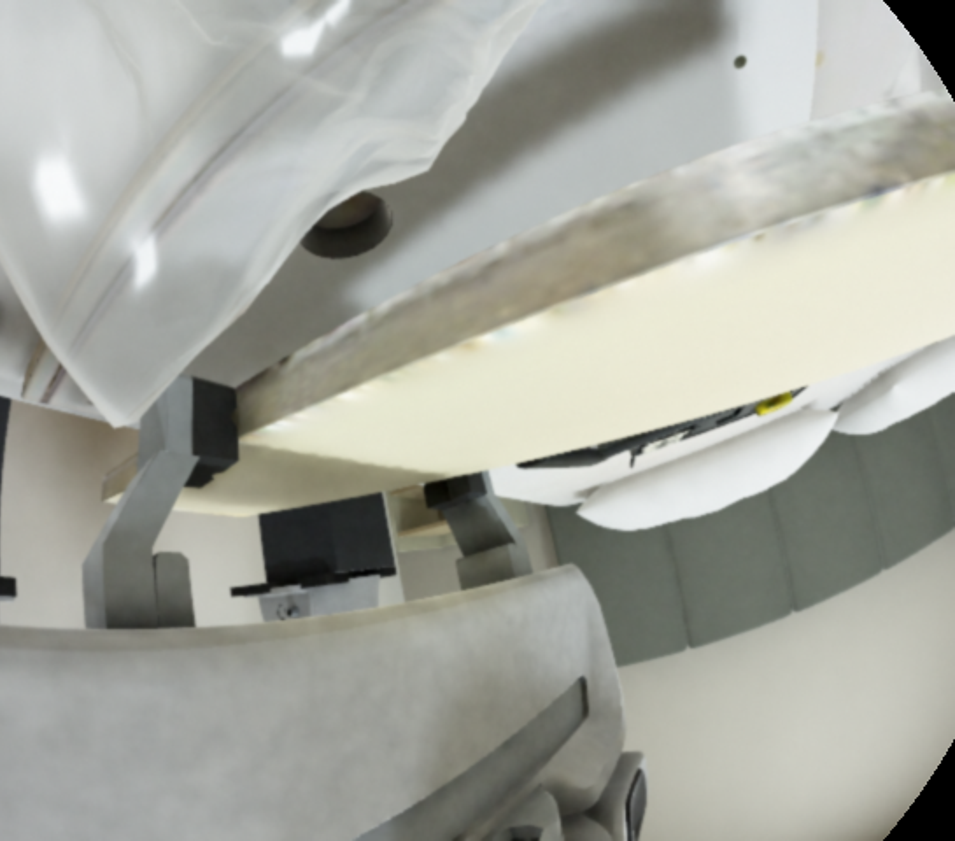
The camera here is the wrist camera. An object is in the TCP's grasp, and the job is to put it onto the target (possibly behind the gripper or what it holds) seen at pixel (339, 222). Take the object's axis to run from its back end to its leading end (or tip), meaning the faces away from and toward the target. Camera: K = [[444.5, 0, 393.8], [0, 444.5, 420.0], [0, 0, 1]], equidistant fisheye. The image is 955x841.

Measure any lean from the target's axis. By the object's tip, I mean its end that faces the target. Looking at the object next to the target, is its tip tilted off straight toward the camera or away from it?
Its tip is tilted off toward the camera.

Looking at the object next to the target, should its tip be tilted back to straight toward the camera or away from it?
Its tip should be tilted back away from the camera.

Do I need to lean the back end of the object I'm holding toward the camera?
Yes.

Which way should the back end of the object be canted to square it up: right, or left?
It should be canted right.

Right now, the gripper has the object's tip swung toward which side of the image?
Right

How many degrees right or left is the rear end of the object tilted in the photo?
7° left.

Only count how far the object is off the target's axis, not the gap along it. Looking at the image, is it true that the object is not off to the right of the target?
No
